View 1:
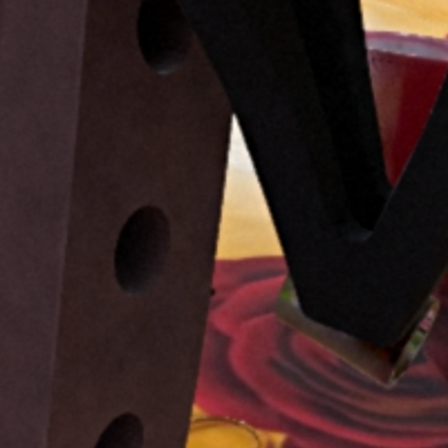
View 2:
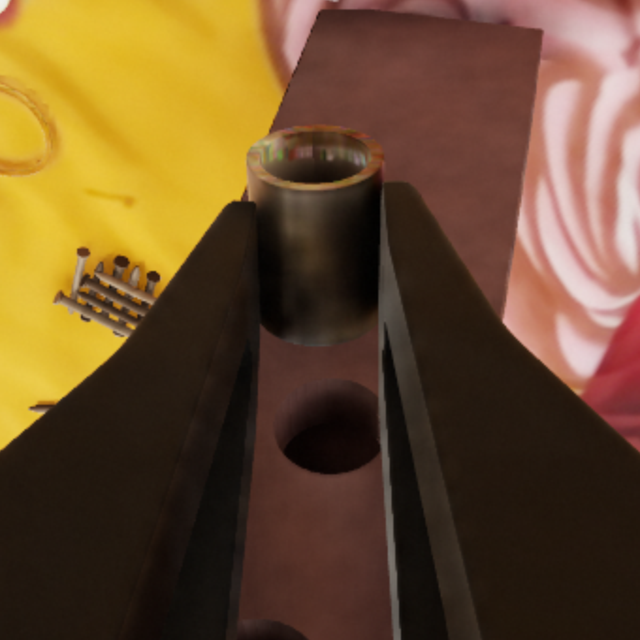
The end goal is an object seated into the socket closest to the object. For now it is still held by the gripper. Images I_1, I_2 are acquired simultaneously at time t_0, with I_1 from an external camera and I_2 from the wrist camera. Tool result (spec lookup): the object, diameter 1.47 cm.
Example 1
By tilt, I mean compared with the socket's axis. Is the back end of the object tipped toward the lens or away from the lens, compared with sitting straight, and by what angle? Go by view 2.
Away from the lens, 15°
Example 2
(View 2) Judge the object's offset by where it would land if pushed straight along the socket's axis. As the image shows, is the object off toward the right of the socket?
No
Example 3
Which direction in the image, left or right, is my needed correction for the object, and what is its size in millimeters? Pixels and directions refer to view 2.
Right, 1 mm
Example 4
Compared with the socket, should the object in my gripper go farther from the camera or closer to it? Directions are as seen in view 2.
It should go farther from the camera.
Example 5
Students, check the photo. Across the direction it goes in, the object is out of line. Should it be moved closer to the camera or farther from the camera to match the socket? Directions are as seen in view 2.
Farther
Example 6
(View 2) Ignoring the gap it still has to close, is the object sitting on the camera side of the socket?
Yes
